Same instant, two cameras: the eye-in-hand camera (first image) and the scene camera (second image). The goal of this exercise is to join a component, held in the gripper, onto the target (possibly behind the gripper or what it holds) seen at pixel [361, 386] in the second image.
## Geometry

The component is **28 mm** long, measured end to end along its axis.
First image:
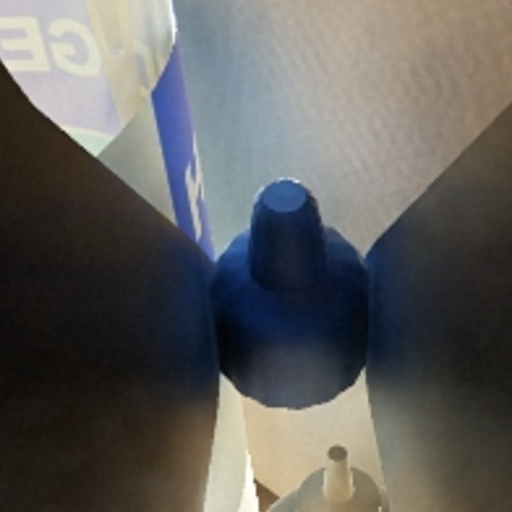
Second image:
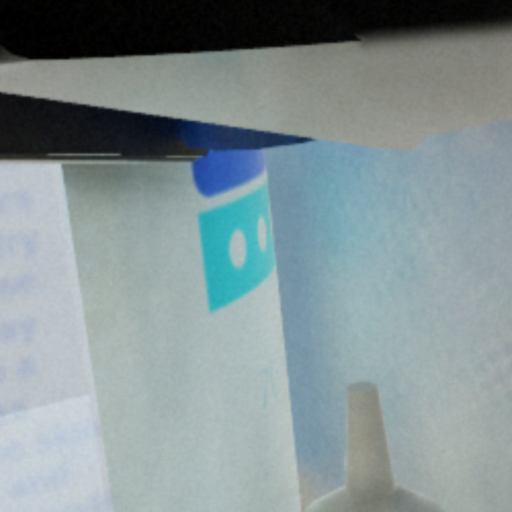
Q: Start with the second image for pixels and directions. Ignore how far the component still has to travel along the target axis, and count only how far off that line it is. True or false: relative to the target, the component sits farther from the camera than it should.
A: True
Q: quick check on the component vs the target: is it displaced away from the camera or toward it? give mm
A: away from the camera, 1.2 mm
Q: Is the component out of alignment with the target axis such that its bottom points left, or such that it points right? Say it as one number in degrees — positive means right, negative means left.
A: 1.1
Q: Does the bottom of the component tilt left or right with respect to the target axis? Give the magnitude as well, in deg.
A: Right, 1.1°
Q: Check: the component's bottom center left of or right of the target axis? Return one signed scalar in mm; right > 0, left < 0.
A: -5.2
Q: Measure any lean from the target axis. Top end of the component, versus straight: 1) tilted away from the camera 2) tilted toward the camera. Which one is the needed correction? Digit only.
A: 1
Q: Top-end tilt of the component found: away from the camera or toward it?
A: The top end is tilted 10.0° toward the camera.
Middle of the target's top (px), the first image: [337, 453]
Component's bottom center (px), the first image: [292, 340]
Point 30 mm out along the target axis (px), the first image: [333, 319]
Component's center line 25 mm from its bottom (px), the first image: [285, 214]
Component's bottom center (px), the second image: [281, 118]
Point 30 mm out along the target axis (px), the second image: [335, 75]
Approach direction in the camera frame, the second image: [0.14, 0.96, 0.23]
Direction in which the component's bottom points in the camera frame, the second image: [0.19, 0.90, 0.38]
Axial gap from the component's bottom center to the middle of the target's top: 26.7 mm
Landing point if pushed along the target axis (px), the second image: [307, 386]
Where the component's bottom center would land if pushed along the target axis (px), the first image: [302, 456]
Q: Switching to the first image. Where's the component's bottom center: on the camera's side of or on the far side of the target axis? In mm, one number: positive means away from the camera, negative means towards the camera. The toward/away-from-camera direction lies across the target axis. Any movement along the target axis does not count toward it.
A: -0.2
